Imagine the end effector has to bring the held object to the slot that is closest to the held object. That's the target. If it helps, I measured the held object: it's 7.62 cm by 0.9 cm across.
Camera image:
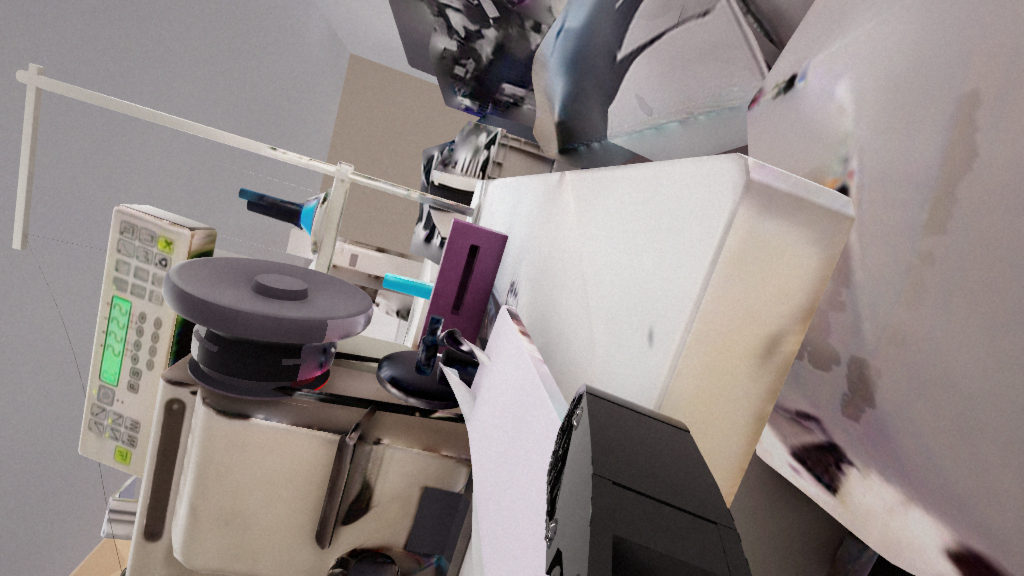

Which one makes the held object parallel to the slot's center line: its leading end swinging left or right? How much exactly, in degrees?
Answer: 0°
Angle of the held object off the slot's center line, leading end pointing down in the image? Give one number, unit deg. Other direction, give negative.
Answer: -2
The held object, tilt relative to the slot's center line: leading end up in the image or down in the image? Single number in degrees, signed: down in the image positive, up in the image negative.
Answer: -2
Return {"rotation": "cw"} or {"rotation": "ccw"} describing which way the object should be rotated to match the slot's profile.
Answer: {"rotation": "ccw"}
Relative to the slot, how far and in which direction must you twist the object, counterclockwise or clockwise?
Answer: Twist it 2° counterclockwise.
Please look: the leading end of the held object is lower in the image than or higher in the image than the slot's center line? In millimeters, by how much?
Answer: 11 mm lower
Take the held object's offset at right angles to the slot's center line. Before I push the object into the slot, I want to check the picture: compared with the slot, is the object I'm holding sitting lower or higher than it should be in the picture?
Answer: lower
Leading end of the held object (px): (489,356)
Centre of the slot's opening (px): (465,280)
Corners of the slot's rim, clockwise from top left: (470,243), (480,246), (460,316), (450,314)
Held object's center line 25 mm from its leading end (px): (493,373)
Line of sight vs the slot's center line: 13°
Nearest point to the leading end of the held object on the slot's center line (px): (481,340)
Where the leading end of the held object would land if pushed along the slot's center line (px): (470,291)
